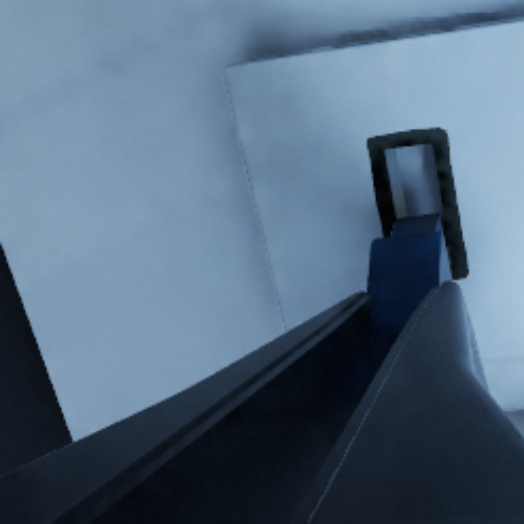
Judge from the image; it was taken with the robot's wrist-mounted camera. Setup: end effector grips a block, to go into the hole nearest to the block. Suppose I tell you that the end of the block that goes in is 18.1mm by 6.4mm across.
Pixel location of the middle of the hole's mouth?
(418, 209)
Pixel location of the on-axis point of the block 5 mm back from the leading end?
(425, 287)
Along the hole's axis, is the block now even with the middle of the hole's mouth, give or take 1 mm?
no
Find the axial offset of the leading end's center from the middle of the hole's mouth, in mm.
3.4 mm
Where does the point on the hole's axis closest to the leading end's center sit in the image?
(415, 216)
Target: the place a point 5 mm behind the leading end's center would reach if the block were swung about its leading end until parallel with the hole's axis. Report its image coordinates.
(425, 285)
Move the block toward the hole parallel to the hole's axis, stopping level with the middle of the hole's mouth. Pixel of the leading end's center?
(431, 263)
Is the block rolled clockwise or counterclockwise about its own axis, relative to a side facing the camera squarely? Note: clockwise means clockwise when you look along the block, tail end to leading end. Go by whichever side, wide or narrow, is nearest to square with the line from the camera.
counterclockwise
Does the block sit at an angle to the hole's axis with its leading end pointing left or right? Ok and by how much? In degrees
left, 2°
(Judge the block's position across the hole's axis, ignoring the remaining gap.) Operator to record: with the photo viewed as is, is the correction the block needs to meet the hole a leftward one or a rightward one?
Leftward
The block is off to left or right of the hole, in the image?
Right
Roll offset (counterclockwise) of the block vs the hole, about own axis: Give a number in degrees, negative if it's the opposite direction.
1
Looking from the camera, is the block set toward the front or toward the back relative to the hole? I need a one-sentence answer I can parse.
It is set toward the back.
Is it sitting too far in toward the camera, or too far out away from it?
Too far out away from it
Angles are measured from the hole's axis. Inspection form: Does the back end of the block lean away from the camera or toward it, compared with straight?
The back end leans 4° away from the camera.
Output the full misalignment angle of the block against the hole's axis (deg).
4°
